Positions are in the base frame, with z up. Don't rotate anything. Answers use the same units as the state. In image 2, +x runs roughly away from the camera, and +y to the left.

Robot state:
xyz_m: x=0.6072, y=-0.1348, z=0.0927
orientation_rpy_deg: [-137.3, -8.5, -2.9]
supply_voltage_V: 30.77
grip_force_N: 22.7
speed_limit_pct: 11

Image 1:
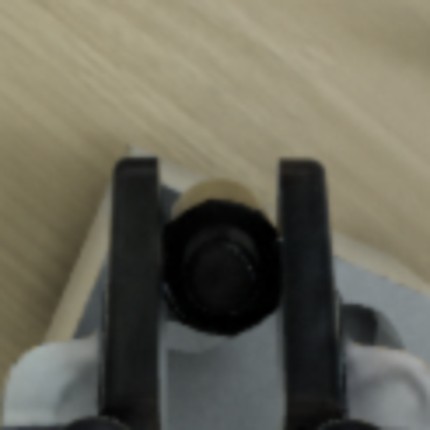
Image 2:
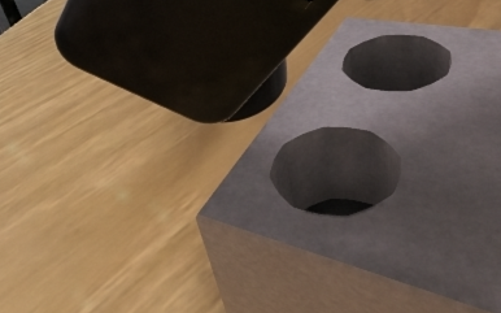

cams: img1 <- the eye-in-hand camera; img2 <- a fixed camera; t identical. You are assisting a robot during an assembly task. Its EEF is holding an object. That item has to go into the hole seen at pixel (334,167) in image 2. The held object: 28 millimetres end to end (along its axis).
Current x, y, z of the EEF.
x=0.6072, y=-0.1348, z=0.0927
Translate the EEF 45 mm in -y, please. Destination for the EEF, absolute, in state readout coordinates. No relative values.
x=0.6072, y=-0.1798, z=0.0927
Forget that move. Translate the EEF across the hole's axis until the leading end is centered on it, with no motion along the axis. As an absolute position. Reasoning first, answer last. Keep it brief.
Now at x=0.6072, y=-0.1348, z=0.0927
Move by x=-0.0035, y=-0.0132, z=0.0000
x: 0.6072 - 0.0035 = 0.6037
y: -0.1348 - 0.0132 = -0.1480
z: 0.0927 + 0.0000 = 0.0927
Answer: x=0.6037, y=-0.1480, z=0.0927
